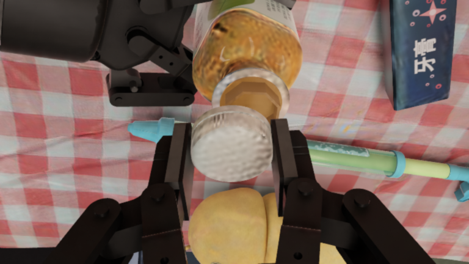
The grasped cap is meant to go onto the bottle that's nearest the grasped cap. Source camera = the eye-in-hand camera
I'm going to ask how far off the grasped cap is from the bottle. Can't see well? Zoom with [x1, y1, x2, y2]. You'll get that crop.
[120, 0, 330, 210]
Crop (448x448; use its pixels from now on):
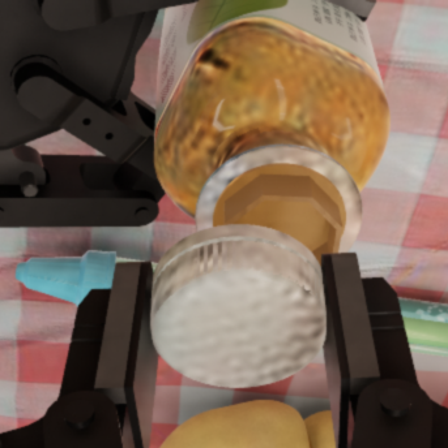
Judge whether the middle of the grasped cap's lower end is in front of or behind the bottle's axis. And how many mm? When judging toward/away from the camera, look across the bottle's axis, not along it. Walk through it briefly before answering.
Leading end at (238, 287), bottle at (282, 245)
Gap along the axis ≈ 30.6 mm
Pushed straight on, it lands at (234, 204)
Its miss has a component of 44.1 px toward the viewer
Scale that way ≈ 3.42 px/mm
Offset = 44.1 / 3.42 = 12.9 mm
So: In front, 12.9 mm
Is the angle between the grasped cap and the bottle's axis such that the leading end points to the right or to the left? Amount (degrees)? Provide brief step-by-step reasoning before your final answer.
Leading end at (238, 287)
10 mm back along its center line: (238, 323)
If it were straight, that would be at (239, 318)
The difference has a component of 1.2 px to the left
At about 5.02 px/mm, that's 1.2 / 5.02 = 0.2 mm
Its tail end leans asin(0.2 / 10) = 1° that way, so its leading end points to the right
So: Right, 1 deg
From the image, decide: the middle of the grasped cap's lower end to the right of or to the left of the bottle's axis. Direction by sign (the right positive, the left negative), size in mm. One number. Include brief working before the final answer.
Leading end at (238, 287), bottle at (282, 245)
Gap along the axis ≈ 30.6 mm
Pushed straight on, it lands at (234, 204)
Its miss has a component of 44.2 px to the left
Scale that way ≈ 4.21 px/mm
Offset = 44.2 / 4.21 = 10.5 mm
So: -10.5
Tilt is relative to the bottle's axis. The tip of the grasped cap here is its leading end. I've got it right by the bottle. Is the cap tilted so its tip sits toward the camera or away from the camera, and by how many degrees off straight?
Tip toward the camera, 7°
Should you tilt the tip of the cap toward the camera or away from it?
away
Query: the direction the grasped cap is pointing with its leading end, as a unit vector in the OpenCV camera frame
[-0.02, -0.71, 0.70]
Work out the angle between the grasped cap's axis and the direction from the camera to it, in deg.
46 deg
